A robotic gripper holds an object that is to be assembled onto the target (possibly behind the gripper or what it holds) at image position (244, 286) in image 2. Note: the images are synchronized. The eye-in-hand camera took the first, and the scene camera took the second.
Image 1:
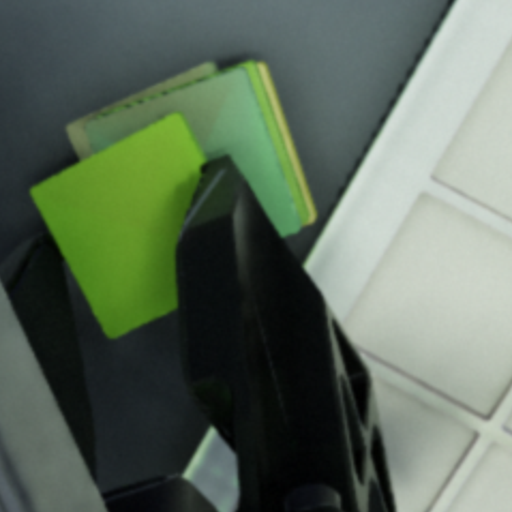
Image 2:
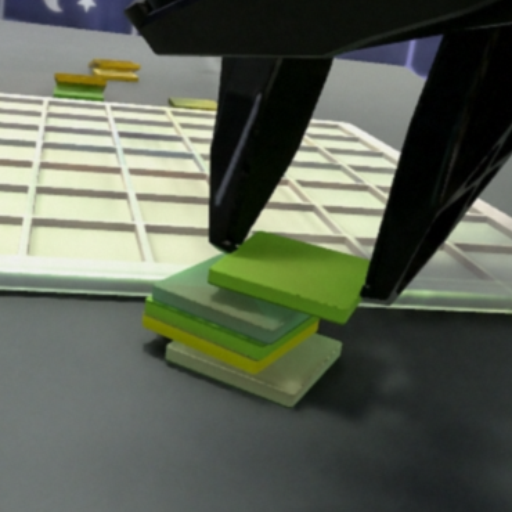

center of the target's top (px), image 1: (191, 177)
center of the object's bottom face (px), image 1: (146, 224)
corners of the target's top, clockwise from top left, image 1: (81, 124), (243, 65), (302, 231), (141, 283)
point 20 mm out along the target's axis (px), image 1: (168, 204)
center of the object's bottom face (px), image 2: (295, 280)
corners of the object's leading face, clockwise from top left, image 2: (205, 283), (256, 243), (378, 277), (344, 326)
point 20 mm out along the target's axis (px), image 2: (259, 190)
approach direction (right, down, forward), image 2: [-0.10, 0.94, 0.33]
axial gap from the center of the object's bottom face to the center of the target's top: 0.3 cm
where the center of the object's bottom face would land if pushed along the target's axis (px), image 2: (293, 294)
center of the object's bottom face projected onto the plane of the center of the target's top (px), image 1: (150, 220)
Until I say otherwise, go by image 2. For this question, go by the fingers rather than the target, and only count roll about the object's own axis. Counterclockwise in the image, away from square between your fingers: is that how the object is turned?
Yes
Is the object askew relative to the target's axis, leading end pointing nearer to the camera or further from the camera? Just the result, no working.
further
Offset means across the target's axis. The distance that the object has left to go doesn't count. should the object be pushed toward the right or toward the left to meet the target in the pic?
toward the left
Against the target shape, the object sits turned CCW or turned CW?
CCW
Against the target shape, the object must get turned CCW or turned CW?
CW
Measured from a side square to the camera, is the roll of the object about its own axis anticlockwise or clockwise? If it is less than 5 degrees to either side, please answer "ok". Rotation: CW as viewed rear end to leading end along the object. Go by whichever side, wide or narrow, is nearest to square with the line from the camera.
clockwise
